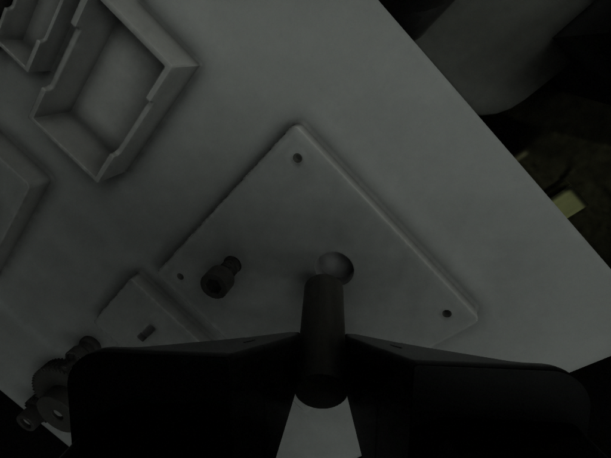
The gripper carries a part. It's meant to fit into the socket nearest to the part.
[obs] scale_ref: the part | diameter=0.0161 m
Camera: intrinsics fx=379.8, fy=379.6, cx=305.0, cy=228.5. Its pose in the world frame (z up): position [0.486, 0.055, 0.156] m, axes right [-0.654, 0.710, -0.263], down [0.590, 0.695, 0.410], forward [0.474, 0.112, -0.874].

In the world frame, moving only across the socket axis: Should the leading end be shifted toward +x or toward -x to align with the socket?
-x
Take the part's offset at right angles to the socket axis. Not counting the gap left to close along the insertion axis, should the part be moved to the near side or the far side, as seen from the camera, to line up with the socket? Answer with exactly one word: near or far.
near
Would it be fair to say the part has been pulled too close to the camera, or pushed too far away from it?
pushed
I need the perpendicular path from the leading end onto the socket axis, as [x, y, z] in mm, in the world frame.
[-3.1, -0.4, 0.0]
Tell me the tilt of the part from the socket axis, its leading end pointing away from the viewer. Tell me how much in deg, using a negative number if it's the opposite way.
-2
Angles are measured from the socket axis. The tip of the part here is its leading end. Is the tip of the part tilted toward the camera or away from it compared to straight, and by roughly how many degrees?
Toward the camera, 2°
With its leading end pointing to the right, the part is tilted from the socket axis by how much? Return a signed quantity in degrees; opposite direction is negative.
-13
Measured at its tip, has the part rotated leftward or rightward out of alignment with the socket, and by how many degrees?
Leftward, 13°
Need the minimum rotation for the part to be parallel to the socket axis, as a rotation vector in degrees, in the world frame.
[12, 4, 0]
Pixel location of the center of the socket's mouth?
(334, 269)
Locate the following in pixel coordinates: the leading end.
(323, 288)
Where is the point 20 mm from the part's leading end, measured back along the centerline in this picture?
(322, 323)
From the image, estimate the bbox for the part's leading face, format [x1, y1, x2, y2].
[304, 273, 343, 303]
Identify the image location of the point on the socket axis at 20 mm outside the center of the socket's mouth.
(323, 294)
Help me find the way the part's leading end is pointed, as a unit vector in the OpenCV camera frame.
[0.06, -0.51, 0.86]
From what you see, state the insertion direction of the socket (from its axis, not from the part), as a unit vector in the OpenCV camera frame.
[0.26, -0.41, 0.87]
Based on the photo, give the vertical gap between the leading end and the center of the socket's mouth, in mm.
12
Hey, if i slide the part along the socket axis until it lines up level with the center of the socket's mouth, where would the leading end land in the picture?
(329, 273)
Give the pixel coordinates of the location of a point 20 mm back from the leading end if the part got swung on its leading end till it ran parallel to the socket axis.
(311, 318)
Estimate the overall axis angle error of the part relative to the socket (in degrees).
13
